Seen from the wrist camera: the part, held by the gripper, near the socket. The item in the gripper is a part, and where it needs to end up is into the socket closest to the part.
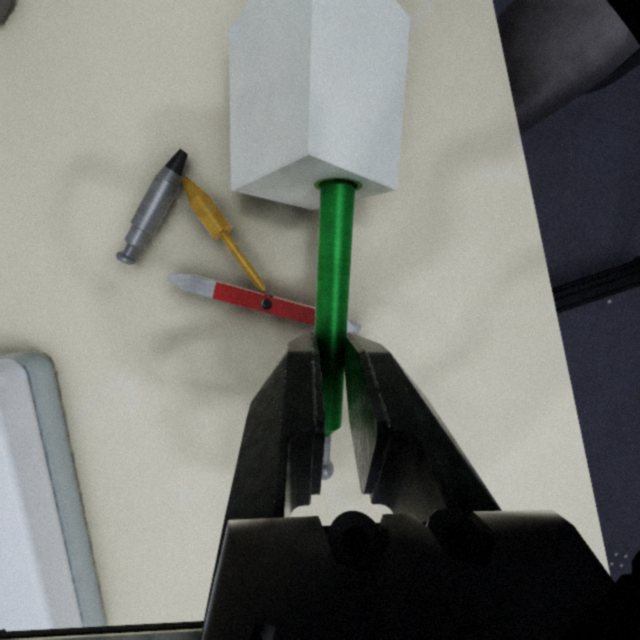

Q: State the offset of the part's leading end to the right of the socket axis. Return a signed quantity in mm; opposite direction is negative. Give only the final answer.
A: 0

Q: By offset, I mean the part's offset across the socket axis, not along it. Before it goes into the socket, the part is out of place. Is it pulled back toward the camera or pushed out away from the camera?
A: Pulled back

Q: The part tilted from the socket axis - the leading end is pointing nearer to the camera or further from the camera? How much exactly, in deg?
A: Further, 1°

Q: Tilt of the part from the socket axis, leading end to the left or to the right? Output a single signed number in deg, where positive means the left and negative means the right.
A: 0

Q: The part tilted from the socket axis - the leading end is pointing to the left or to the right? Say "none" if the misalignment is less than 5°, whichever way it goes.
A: none
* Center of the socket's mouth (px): (337,185)
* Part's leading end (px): (337,186)
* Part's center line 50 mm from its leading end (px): (330,329)
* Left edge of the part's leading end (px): (320,186)
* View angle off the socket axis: 73°
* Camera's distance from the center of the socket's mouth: 10.9 cm
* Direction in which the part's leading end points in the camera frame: [0.04, -0.99, -0.14]
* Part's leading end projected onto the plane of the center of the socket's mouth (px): (337,183)
